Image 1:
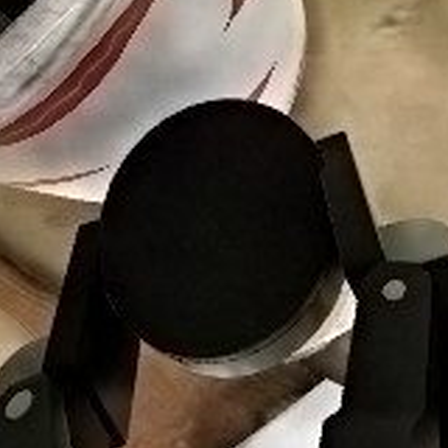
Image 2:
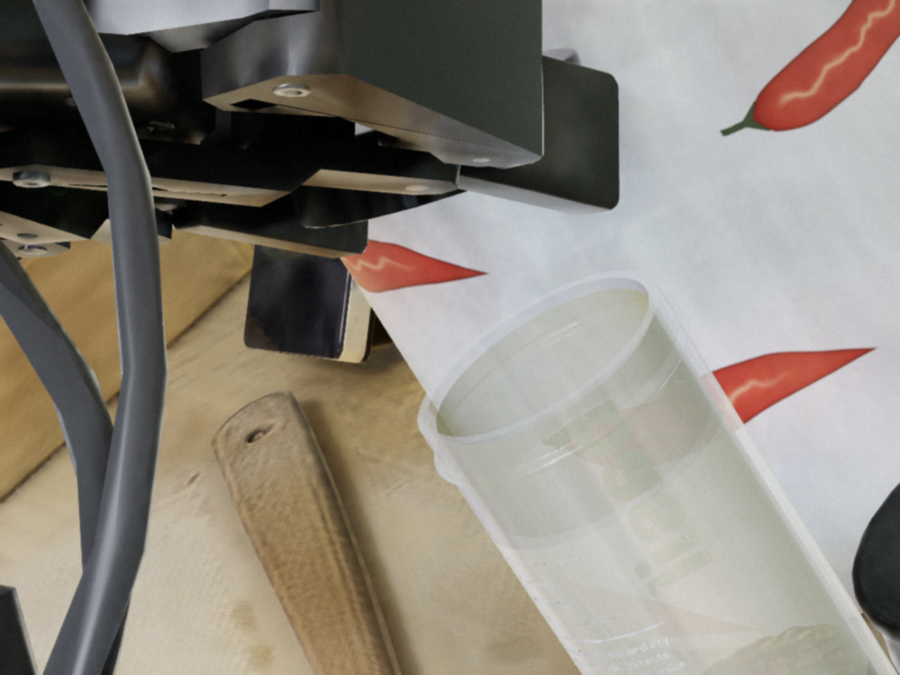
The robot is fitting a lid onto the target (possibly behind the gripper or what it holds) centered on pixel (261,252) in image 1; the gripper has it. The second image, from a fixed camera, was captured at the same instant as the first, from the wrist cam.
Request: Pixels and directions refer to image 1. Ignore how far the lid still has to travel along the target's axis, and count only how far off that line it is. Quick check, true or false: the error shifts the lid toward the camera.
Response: True
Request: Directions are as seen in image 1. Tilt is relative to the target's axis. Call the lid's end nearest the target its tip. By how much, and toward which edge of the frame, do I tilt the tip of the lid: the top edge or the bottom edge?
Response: 17° toward the top edge
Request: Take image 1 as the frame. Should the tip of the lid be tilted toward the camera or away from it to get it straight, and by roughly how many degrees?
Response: Away from the camera, 4°
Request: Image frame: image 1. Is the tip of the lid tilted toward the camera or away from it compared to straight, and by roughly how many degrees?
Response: Toward the camera, 4°
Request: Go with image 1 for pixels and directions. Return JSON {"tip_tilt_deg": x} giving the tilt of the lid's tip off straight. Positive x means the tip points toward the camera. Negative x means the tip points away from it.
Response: {"tip_tilt_deg": 4}
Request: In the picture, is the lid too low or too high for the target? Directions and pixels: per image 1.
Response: It's too high in the picture.
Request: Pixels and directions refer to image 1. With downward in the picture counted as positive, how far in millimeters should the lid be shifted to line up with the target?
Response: +3 mm
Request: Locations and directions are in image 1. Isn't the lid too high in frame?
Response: Yes
